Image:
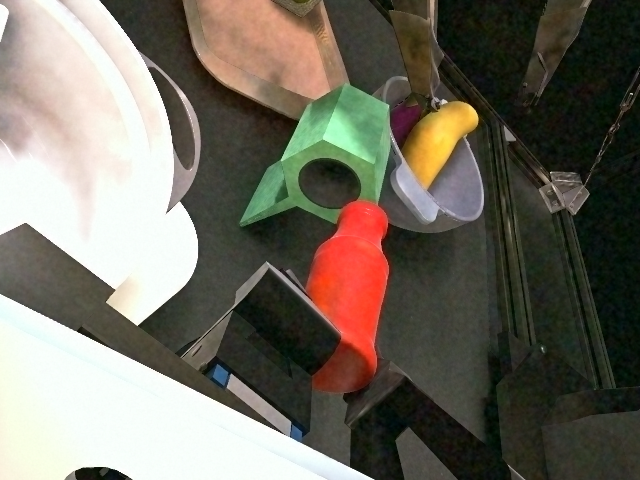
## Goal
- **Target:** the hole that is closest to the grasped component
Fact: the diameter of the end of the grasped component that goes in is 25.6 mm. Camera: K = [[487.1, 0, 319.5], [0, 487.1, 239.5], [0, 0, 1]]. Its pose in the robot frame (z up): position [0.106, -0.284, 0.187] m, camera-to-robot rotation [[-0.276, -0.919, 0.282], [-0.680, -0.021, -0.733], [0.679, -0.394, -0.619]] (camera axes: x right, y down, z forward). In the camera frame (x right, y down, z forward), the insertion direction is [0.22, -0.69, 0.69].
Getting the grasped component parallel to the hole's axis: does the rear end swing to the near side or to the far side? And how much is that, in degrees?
5 degrees to the far side
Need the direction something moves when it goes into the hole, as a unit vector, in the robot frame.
[0.77, -0.64, 0.00]
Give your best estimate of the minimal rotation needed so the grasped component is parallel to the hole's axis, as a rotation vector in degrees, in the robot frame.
[-2, -2, 4]
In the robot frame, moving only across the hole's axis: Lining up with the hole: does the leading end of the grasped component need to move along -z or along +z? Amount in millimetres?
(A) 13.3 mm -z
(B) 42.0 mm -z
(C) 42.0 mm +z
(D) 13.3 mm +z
A
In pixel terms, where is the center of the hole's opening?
[329, 184]
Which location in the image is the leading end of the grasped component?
[363, 219]
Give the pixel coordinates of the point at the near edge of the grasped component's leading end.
[370, 200]
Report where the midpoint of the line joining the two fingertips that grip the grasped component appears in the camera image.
[326, 323]
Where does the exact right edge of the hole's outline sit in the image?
[357, 193]
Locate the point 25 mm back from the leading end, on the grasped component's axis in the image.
[353, 257]
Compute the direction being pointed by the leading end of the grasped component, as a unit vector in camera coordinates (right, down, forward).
[0.23, -0.63, 0.74]
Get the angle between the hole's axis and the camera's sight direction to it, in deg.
40
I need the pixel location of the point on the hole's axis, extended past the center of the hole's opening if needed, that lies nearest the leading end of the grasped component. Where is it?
[319, 212]
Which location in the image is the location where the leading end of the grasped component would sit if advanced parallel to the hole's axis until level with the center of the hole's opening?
[370, 190]
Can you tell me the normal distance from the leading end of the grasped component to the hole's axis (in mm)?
19.3
